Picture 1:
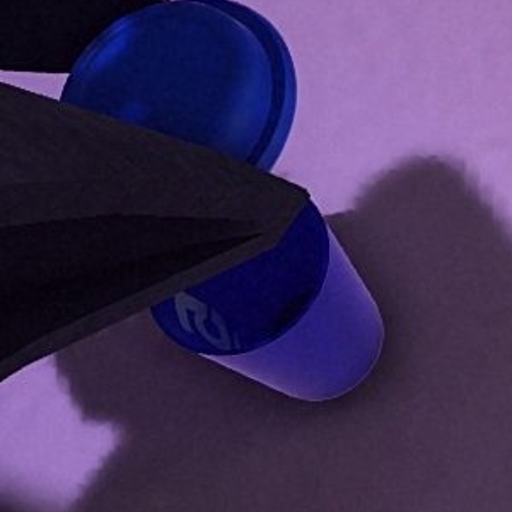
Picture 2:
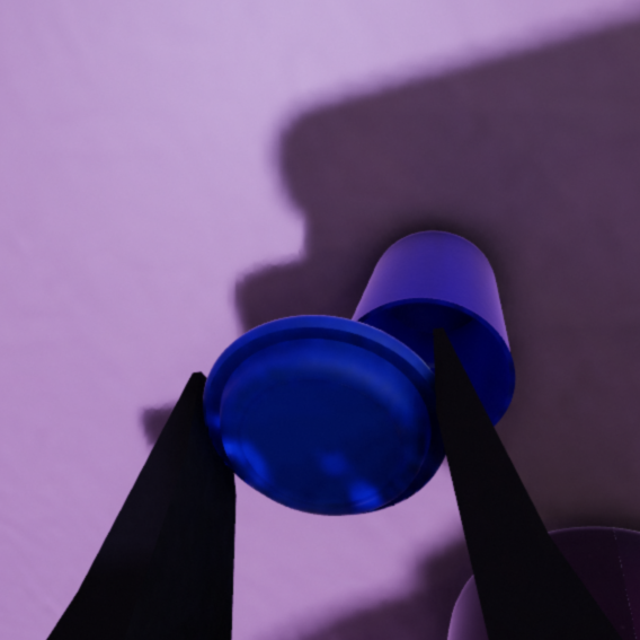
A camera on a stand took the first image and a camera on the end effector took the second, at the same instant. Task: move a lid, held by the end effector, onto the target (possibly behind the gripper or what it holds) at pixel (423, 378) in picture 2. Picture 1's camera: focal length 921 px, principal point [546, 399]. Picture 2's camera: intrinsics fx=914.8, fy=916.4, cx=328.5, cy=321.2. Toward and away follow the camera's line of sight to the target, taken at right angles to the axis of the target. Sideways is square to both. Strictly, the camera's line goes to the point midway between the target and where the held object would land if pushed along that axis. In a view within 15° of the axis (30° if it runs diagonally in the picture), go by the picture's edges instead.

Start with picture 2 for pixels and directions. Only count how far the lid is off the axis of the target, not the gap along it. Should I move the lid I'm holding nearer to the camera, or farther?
I should move it farther.
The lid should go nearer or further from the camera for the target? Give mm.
Further, 1 mm.
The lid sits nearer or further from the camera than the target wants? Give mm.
Nearer, 1 mm.
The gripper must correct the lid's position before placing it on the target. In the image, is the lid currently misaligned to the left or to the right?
To the left
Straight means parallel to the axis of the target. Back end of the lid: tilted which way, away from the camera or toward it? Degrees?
Away from the camera, 4.3°
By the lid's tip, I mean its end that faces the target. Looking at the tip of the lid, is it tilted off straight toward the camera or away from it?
Toward
